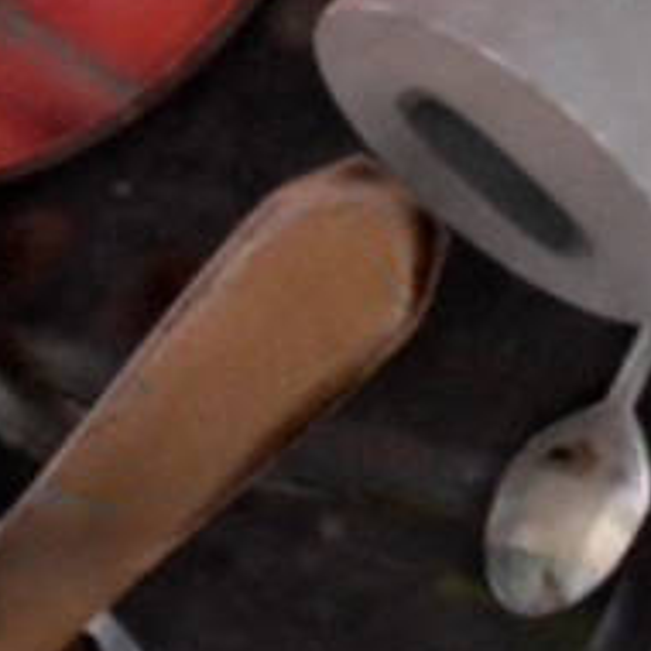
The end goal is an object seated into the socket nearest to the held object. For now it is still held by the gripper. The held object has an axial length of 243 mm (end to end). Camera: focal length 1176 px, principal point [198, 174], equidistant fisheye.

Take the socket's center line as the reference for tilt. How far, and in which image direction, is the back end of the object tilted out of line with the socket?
3° to the left
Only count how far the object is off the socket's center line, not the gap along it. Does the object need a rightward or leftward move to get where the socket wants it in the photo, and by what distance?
Rightward, 7.9 mm
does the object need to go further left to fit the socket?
no
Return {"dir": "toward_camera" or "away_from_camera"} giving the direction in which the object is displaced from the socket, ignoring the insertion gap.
{"dir": "away_from_camera"}
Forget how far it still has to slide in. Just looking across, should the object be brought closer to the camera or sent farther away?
closer
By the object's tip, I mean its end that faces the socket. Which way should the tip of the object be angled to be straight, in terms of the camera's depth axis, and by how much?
Away from the camera, 14°
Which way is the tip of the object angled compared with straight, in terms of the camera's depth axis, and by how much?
Toward the camera, 14°
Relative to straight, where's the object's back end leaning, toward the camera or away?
It's leaning away from the camera.
